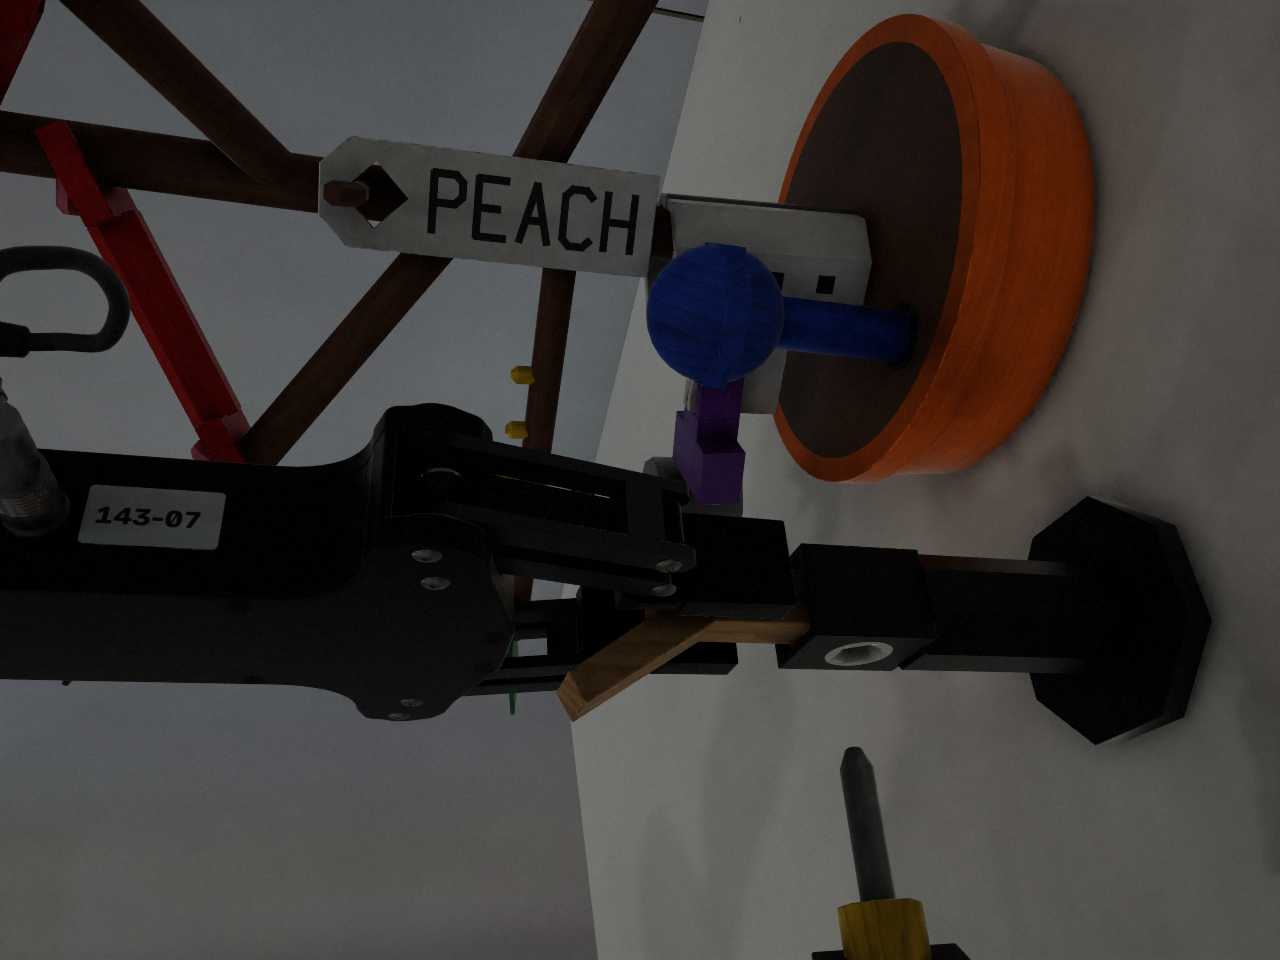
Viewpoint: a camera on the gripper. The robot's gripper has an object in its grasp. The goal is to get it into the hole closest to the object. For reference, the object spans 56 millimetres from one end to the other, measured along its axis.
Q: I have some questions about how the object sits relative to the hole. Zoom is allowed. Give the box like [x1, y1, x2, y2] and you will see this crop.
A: [630, 580, 970, 920]
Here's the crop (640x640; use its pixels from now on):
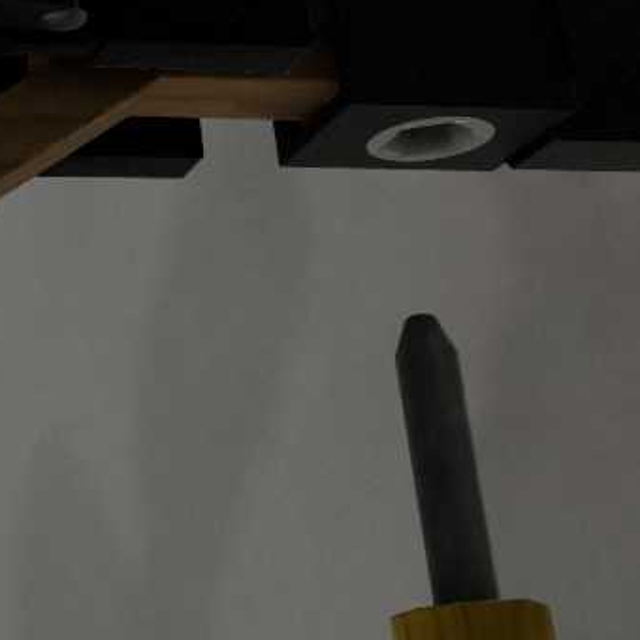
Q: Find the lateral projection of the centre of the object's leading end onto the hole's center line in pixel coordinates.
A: [464, 317]
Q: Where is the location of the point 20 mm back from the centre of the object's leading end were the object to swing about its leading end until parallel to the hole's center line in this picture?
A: [455, 520]
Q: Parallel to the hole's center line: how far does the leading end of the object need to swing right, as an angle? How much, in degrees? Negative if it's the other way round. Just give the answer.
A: -1
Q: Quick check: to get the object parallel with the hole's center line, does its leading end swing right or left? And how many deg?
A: 1 deg left
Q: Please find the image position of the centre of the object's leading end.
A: [419, 316]
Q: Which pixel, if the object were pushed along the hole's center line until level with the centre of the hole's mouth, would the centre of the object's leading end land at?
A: [388, 136]
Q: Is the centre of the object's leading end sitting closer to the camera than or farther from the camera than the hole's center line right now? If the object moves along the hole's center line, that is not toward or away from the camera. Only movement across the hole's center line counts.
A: Closer
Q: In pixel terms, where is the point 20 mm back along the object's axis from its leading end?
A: [453, 520]
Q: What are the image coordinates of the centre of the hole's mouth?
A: [430, 139]
